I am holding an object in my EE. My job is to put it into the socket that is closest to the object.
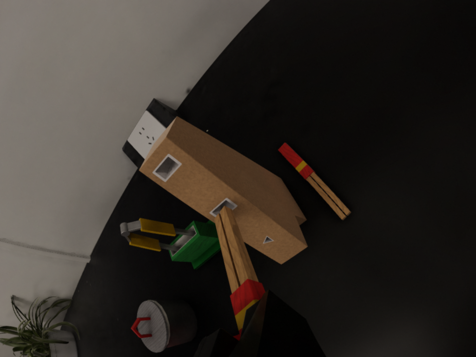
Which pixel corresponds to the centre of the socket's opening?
(223, 209)

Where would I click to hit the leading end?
(223, 214)

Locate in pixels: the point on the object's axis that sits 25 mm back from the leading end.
(229, 235)

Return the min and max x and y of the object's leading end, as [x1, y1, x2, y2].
[213, 205, 232, 222]

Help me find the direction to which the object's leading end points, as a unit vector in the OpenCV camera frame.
[-0.21, -0.41, 0.89]

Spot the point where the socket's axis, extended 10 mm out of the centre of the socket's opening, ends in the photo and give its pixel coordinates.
(223, 218)

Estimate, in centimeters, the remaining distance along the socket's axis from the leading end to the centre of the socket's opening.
0.82 cm

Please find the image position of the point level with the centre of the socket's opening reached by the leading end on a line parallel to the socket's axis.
(222, 207)

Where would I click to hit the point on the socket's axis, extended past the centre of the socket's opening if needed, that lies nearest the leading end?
(223, 216)

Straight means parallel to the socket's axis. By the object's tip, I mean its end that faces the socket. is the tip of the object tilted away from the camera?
yes

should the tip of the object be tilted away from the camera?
no

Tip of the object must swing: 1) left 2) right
2

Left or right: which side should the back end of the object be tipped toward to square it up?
Left

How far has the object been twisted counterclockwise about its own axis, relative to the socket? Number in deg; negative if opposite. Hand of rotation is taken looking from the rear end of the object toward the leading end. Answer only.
7

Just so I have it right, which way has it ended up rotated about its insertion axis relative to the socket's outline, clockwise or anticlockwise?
Anticlockwise

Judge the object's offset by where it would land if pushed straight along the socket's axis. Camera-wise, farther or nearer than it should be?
Nearer

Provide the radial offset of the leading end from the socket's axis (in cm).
0.22
